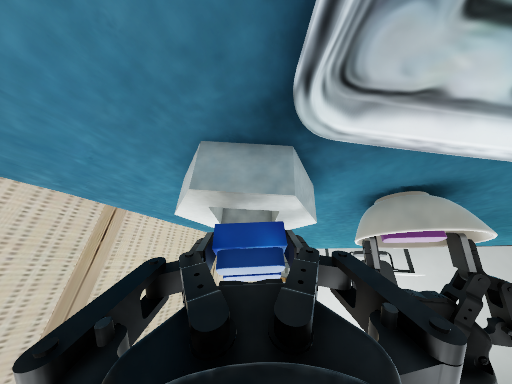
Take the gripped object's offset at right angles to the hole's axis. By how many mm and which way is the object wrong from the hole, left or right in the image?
6 mm right
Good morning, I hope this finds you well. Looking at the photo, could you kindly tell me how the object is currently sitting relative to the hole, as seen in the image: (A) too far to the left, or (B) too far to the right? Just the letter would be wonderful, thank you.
B
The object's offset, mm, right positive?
6 mm
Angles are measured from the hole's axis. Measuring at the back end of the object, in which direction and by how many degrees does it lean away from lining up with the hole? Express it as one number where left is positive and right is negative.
-5°
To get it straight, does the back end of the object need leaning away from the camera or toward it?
Away from the camera
